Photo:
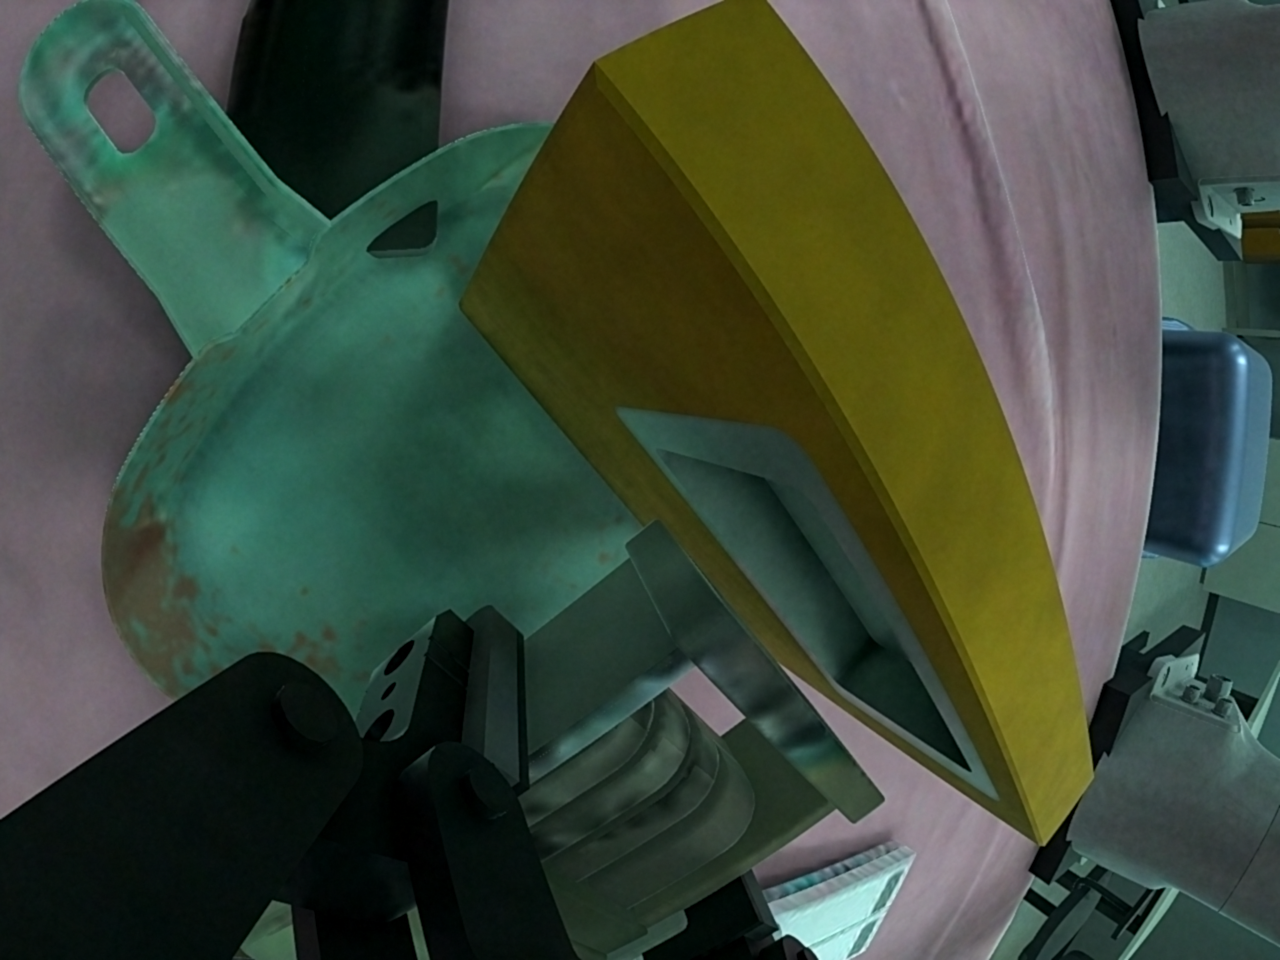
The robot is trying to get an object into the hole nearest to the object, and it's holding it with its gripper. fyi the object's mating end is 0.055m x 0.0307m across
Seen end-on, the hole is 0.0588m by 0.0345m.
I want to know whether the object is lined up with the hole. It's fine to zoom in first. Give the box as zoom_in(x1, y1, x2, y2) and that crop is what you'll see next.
zoom_in(290, 180, 1070, 960)
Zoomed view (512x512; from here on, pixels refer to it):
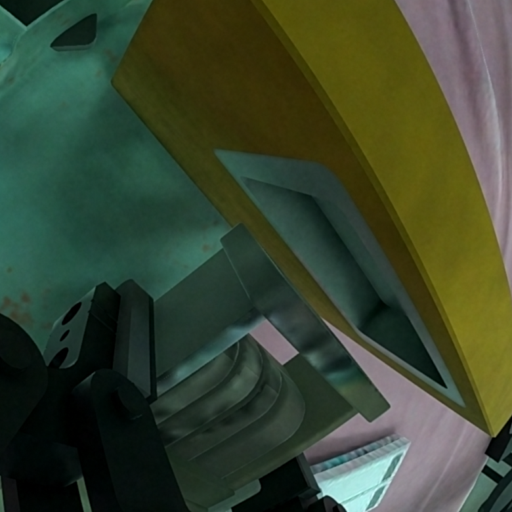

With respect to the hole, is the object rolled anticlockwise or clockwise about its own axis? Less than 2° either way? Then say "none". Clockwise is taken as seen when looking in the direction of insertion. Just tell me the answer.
none

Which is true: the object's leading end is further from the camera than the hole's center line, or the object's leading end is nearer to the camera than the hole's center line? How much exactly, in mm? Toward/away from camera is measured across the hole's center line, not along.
15 mm further

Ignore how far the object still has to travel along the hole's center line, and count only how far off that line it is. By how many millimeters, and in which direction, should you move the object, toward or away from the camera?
15 mm toward the camera

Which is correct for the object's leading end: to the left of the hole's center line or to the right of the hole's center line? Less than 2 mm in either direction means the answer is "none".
none

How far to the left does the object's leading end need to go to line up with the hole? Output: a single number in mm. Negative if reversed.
-1

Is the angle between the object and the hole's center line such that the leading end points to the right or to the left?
Right

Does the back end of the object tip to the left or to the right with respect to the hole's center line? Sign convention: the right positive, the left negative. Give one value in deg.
-8

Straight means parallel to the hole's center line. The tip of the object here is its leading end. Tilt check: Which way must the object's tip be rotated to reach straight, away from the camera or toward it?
The tip must be rotated 7° away from the camera.

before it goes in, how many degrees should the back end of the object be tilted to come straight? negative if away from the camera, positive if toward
+7°

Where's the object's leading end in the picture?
(322, 321)

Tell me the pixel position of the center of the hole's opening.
(353, 291)

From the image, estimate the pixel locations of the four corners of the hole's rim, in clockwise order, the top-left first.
(236, 174), (337, 202), (449, 391), (359, 331)

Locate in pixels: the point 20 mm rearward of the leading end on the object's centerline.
(255, 370)

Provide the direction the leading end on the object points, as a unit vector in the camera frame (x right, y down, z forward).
[0.78, -0.63, 0.00]

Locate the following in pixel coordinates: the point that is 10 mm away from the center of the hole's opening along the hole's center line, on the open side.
(319, 327)

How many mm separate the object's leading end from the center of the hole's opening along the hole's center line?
7 mm

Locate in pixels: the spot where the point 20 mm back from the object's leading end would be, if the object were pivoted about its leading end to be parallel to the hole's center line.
(261, 380)

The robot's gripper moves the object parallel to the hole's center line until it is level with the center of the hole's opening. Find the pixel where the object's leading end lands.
(342, 299)

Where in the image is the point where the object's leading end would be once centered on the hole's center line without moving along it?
(329, 317)
